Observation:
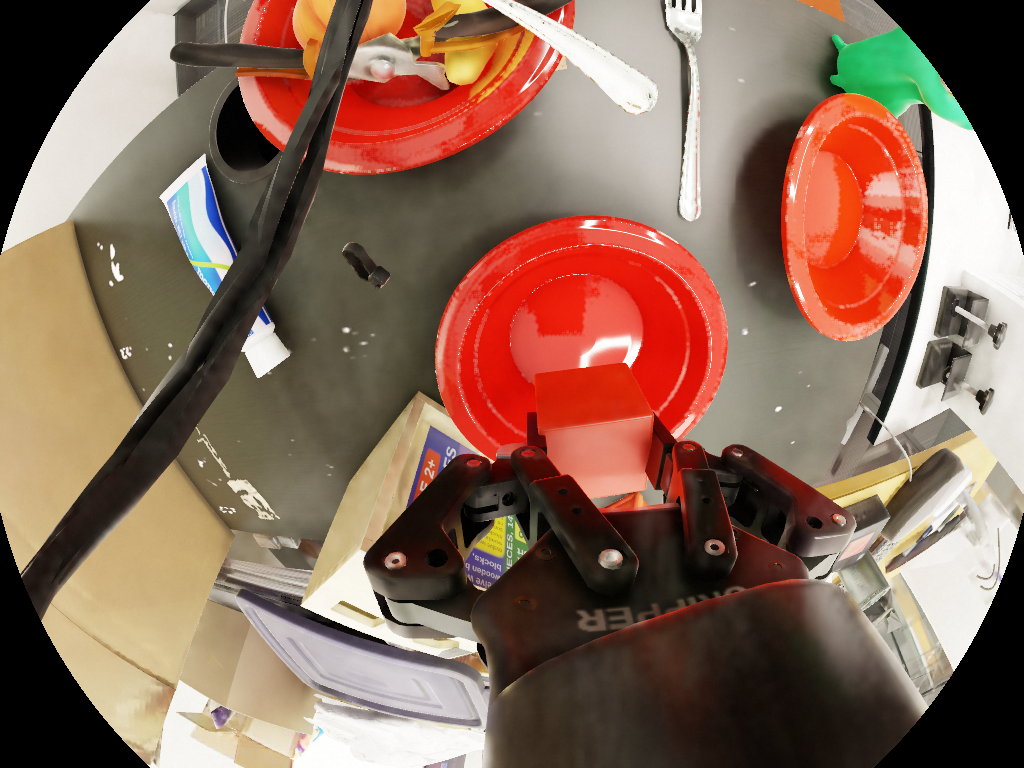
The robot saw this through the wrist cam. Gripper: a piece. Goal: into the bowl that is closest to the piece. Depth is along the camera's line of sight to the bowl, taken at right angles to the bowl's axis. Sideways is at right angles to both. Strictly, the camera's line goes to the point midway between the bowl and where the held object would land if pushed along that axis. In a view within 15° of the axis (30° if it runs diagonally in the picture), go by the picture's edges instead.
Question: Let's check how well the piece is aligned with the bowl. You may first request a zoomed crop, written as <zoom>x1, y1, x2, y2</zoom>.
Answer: <zoom>330, 70, 870, 610</zoom>
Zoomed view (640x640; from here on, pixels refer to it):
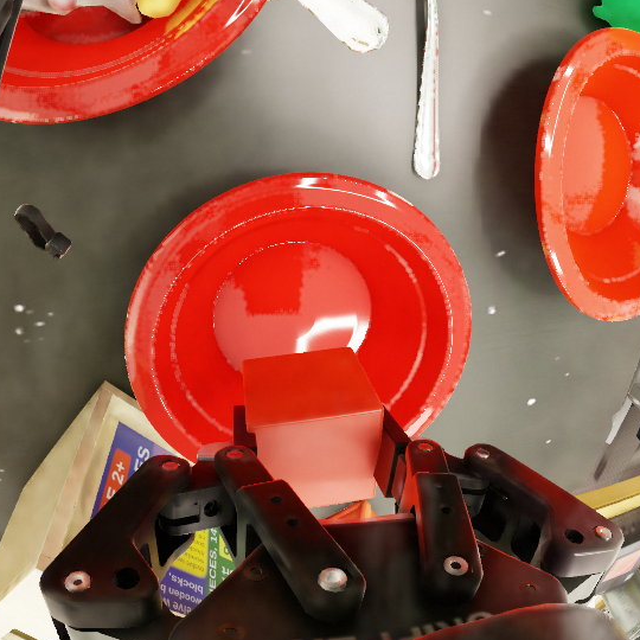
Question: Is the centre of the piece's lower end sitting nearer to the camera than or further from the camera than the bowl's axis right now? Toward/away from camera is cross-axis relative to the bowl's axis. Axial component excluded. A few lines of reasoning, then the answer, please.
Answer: Leading end at (300,396), bowl at (309,364)
Gap along the axis ≈ 20.3 mm
Pushed straight in, it lands at (293,371)
Its miss has a component of 2.5 px further from the camera
Scale that way ≈ 1.74 px/mm
Offset = 2.5 / 1.74 = 1.4 mm
Answer: Further
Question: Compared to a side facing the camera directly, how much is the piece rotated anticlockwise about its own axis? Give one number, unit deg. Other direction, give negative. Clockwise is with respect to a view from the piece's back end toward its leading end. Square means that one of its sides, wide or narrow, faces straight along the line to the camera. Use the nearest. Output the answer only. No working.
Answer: -9
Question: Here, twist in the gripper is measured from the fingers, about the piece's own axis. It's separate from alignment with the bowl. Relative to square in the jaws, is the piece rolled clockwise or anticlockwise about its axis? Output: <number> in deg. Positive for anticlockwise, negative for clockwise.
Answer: 8
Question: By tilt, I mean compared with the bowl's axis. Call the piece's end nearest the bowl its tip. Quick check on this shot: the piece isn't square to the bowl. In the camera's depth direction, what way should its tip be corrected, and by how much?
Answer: Toward the camera, 2°
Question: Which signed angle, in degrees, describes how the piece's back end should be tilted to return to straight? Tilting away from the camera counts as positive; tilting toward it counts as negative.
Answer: +2°
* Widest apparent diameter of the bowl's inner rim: 300 px
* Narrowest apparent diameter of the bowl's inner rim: 258 px
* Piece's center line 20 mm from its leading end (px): (307,424)
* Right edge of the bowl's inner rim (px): (449,321)
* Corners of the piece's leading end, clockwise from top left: (241,358), (351,344), (350,429), (253,442)
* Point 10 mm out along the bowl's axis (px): (312,376)
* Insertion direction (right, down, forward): [0.01, -0.54, 0.84]
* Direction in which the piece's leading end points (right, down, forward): [0.01, -0.51, 0.86]
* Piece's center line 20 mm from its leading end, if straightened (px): (307,425)
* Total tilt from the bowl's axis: 2 degrees
